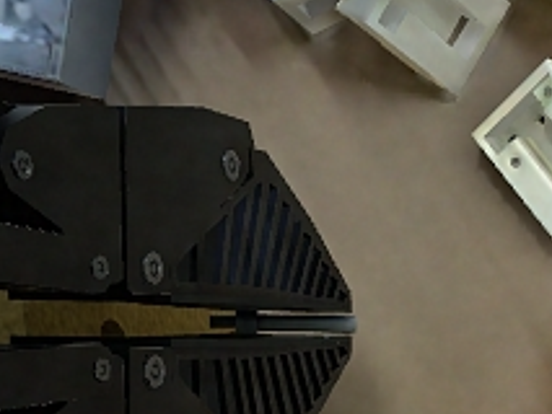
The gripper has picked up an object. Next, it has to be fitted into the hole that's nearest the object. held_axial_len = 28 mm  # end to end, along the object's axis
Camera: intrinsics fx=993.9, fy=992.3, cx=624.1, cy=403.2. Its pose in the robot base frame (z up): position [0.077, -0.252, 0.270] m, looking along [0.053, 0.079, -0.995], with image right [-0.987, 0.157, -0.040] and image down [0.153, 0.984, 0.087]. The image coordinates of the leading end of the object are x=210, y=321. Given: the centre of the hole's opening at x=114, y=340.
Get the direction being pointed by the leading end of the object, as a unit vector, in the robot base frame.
[0.93, -0.18, 0.33]
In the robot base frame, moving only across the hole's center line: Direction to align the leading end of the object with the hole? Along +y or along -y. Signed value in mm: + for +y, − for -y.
0.4
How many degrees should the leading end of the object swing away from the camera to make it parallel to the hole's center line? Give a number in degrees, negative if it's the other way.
19
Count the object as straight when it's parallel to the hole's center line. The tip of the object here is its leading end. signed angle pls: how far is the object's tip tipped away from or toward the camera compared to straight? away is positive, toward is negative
-19°
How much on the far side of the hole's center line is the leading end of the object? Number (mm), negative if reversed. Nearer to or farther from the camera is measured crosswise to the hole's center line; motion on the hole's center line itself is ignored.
-3.6
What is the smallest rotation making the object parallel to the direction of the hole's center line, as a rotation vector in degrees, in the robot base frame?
[0, 19, 11]
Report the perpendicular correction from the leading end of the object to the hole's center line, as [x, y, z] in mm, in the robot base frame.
[0.0, 0.4, -3.6]
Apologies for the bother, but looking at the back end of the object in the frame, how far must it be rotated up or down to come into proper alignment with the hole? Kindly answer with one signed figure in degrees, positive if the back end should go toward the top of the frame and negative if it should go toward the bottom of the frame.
+12°
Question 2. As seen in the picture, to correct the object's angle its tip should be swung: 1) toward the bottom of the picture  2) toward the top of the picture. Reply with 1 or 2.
1
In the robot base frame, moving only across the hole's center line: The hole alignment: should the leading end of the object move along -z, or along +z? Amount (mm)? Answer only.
3.6 mm -z
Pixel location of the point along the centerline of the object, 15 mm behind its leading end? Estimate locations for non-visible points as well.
x=289, y=323
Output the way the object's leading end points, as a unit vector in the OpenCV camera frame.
[-0.96, -0.01, -0.29]
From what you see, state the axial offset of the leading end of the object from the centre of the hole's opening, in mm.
22.0
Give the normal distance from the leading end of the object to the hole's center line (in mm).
3.6
